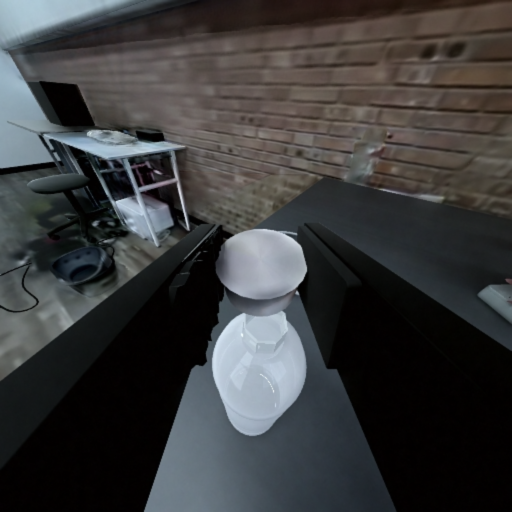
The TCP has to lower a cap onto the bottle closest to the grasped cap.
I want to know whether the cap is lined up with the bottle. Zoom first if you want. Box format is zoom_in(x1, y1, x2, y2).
zoom_in(170, 250, 320, 400)
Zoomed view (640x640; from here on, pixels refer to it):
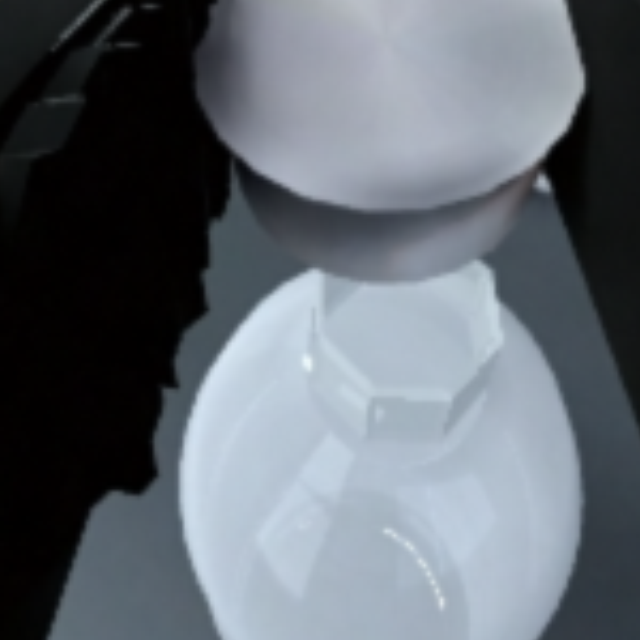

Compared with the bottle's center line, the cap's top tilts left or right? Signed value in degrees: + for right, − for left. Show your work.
Bottom at (386, 139)
10 mm back along its center line: (387, 80)
If it were straight, that would be at (393, 70)
The difference has a component of 4.4 px left
At about 10.46 px/mm, that's 4.4 / 10.46 = 0.4 mm
Its top leans asin(0.4 / 10) = 2° that way, so its bottom points right
Answer: -2

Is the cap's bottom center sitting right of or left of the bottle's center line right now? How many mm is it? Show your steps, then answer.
Bottom at (386, 139), bottle at (406, 303)
Gap along the axis ≈ 32.7 mm
Pushed straight on, it lands at (369, 299)
Its miss has a component of 36.4 px left
Scale that way ≈ 7.52 px/mm
Offset = 36.4 / 7.52 = 4.8 mm
Answer: left, 4.8 mm

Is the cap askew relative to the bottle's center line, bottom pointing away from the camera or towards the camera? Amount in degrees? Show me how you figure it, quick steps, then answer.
If it were straight, the cap would be seen about 41° from end-on
It's seen about 34° from end-on
Its top leans 41 - 34 = 7° towards the camera, so its bottom points away from the camera
Answer: away, 7 degrees

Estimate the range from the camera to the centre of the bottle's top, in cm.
10.6 cm

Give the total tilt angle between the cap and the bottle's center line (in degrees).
8 degrees
